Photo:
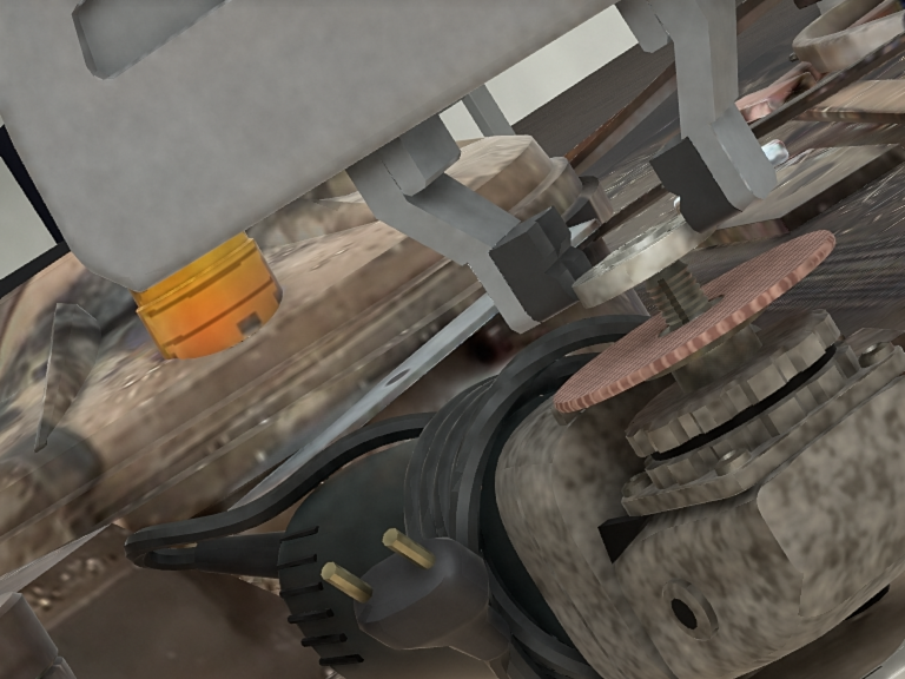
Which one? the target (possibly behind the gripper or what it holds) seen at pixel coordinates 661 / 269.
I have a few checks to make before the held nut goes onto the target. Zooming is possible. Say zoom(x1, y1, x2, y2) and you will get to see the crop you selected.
zoom(570, 190, 770, 390)
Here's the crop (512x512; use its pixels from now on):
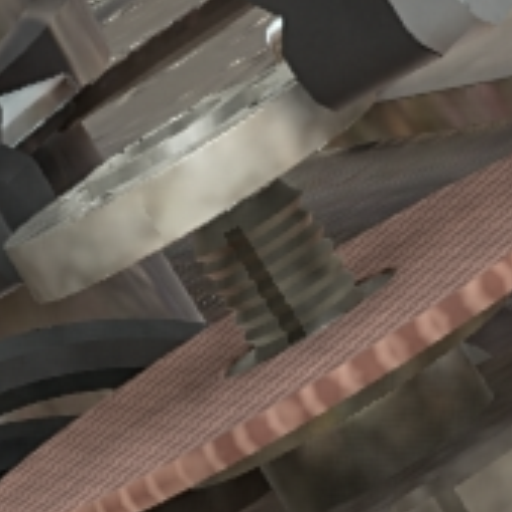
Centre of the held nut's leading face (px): (206, 199)
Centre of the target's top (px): (234, 202)
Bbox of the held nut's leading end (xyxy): [38, 95, 376, 303]
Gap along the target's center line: 1.6 mm
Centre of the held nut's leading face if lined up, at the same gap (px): (223, 184)
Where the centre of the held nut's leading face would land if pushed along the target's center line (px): (217, 217)
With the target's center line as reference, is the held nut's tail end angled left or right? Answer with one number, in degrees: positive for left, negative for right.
0
